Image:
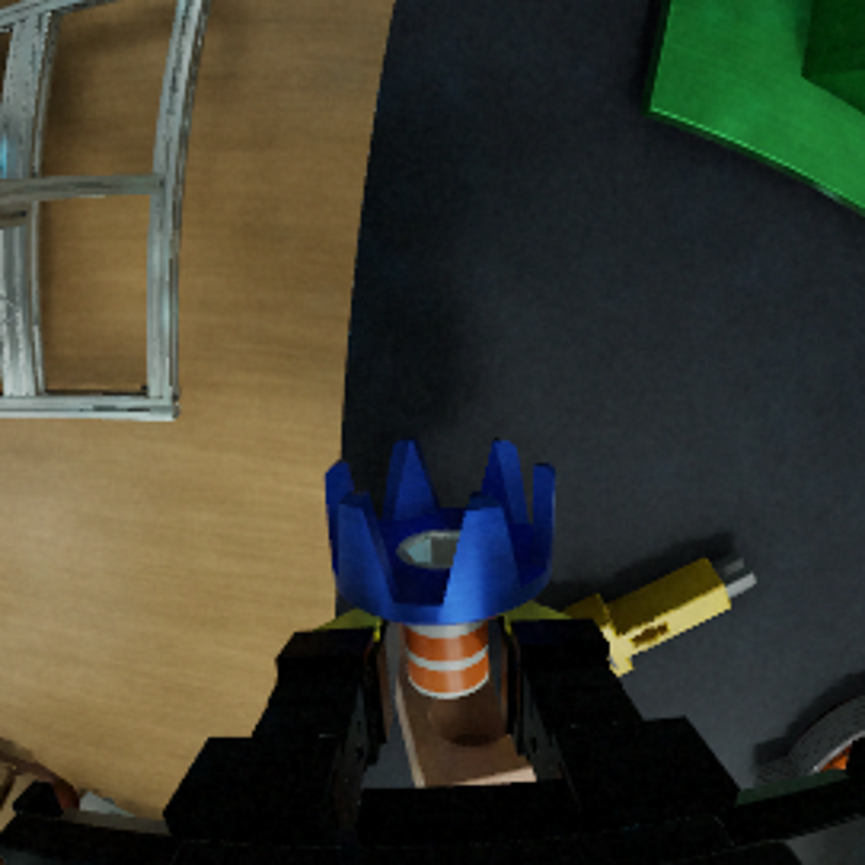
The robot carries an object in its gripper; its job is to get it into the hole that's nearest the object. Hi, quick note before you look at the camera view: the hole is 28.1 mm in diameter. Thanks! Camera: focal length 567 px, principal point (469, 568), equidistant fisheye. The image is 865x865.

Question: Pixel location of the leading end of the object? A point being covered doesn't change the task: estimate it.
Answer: (448, 672)
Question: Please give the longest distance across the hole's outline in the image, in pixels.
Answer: 86 px
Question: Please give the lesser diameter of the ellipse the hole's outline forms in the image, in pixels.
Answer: 64 px
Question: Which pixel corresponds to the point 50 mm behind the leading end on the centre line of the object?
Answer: (440, 516)
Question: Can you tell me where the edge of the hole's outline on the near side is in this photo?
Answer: (474, 747)
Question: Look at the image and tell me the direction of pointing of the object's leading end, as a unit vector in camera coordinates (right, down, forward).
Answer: [0.02, 0.89, 0.46]
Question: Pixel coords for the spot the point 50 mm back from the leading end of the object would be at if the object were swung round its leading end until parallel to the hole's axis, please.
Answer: (441, 525)
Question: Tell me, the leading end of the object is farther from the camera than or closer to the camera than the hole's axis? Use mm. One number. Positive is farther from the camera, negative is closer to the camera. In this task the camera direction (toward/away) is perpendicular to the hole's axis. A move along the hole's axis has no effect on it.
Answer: -1.9
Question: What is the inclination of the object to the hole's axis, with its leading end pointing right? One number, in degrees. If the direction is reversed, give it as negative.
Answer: 0
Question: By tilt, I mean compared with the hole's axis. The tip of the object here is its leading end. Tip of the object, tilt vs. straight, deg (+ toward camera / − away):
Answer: 6°
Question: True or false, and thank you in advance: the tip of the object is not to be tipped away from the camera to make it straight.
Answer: False
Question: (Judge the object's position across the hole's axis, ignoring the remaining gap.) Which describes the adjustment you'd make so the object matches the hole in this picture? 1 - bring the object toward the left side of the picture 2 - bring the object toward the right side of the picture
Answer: 2
